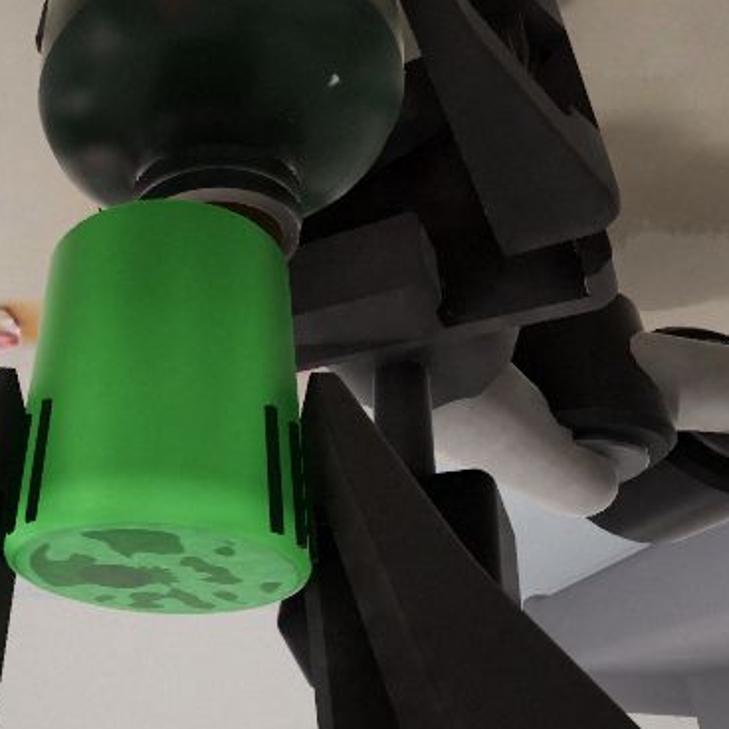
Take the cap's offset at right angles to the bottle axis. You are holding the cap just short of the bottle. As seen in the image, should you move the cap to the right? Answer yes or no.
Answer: Yes

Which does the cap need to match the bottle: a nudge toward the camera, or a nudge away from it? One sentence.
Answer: It needs a nudge toward the camera.

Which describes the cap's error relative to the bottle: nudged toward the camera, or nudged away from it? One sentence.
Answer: It's nudged away from the camera.

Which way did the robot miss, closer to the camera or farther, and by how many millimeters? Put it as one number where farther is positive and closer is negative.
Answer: +3 mm

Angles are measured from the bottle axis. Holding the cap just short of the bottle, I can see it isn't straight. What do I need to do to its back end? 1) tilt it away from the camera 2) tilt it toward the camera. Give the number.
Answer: 1

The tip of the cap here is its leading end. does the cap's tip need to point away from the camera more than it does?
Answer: no
